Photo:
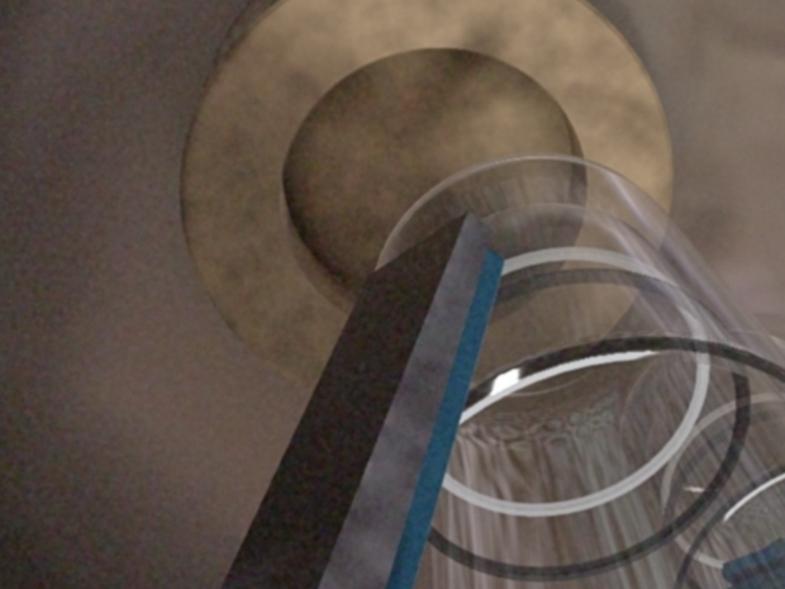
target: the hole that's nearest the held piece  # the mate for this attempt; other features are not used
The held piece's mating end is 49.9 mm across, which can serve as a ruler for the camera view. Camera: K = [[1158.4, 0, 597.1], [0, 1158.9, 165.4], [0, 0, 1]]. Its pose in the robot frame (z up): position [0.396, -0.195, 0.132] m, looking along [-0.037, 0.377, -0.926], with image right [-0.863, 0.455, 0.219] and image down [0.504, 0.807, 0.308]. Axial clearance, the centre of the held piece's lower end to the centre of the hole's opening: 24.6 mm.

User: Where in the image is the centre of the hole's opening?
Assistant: x=437, y=197
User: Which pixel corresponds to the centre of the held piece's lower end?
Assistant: x=527, y=291
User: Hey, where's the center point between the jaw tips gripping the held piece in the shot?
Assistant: x=630, y=423
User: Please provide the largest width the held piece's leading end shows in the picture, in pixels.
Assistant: 309 px
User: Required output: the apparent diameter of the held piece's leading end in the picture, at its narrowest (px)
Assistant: 265 px
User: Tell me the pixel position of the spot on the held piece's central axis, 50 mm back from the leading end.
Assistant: x=595, y=507
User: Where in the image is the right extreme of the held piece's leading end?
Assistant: x=673, y=242
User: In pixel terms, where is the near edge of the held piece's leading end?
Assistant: x=483, y=157
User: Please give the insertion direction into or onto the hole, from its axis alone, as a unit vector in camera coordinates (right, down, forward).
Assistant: [-0.22, -0.31, 0.93]
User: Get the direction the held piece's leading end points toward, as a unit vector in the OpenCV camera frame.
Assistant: [-0.21, -0.40, 0.89]
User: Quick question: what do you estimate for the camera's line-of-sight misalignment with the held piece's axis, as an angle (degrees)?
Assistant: 31°
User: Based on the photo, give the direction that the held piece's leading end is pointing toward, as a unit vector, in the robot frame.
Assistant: [-0.05, -0.08, -1.00]
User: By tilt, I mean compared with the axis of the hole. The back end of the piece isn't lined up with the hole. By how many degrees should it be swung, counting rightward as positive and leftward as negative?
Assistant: +2°
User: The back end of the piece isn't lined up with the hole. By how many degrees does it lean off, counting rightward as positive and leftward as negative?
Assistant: -2°
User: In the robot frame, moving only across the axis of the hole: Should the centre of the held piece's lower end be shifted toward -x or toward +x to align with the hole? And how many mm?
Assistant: +x, 6.4 mm
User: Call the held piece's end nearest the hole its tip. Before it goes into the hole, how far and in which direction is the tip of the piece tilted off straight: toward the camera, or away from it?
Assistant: 5° toward the camera
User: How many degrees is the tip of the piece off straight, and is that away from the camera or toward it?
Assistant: 5°, toward the camera
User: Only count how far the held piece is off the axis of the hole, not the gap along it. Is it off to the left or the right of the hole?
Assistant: right
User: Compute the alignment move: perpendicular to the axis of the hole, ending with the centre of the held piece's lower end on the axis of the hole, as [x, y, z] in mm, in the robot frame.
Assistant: [6.4, -11.6, 0.0]
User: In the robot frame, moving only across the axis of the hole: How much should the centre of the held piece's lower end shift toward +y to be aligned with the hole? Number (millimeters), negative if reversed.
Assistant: -11.6
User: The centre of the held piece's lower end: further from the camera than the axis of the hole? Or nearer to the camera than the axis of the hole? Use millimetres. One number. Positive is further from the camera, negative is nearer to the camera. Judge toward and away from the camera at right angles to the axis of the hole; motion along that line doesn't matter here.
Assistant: 10.0
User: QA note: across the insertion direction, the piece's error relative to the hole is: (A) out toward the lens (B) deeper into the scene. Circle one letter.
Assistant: B
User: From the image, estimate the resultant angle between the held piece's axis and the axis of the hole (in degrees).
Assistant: 5°
